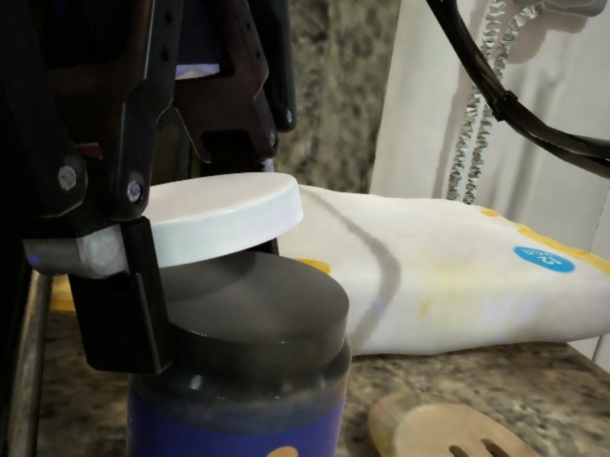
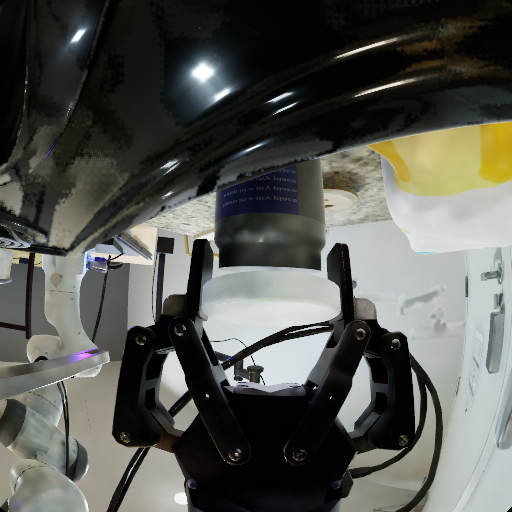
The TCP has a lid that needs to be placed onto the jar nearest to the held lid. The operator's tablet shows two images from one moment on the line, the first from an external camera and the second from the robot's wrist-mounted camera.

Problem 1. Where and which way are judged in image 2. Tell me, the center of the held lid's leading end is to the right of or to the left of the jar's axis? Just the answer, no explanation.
Right
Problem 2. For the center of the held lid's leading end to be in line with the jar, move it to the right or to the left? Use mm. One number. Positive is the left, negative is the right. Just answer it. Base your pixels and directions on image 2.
0.9
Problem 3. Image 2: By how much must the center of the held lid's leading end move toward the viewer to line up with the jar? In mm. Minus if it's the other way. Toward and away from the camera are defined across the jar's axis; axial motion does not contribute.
-19.6
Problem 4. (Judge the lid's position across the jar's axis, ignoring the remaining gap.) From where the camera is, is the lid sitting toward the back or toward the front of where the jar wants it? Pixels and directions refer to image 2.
front
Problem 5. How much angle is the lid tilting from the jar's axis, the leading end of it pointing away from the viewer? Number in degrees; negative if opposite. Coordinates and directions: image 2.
16.2
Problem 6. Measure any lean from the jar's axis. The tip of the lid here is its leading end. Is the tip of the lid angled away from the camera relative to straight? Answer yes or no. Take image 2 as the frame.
yes
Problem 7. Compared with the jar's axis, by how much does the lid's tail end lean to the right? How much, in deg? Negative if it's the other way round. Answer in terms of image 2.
0.5
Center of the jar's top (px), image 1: [248, 288]
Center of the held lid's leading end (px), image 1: [190, 232]
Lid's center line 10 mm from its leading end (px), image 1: [183, 199]
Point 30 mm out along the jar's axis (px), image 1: [258, 188]
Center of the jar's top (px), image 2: [270, 271]
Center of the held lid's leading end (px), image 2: [271, 294]
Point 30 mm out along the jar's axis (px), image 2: [268, 324]
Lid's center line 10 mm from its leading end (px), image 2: [270, 314]
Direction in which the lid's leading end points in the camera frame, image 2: [0.04, -0.91, 0.41]
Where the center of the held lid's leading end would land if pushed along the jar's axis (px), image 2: [271, 268]
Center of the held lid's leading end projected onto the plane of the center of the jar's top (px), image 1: [188, 271]
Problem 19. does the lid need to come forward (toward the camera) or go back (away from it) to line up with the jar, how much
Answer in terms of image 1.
forward, 8.5 mm
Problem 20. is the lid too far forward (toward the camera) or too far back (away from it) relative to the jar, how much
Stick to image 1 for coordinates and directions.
too far back, 8.5 mm
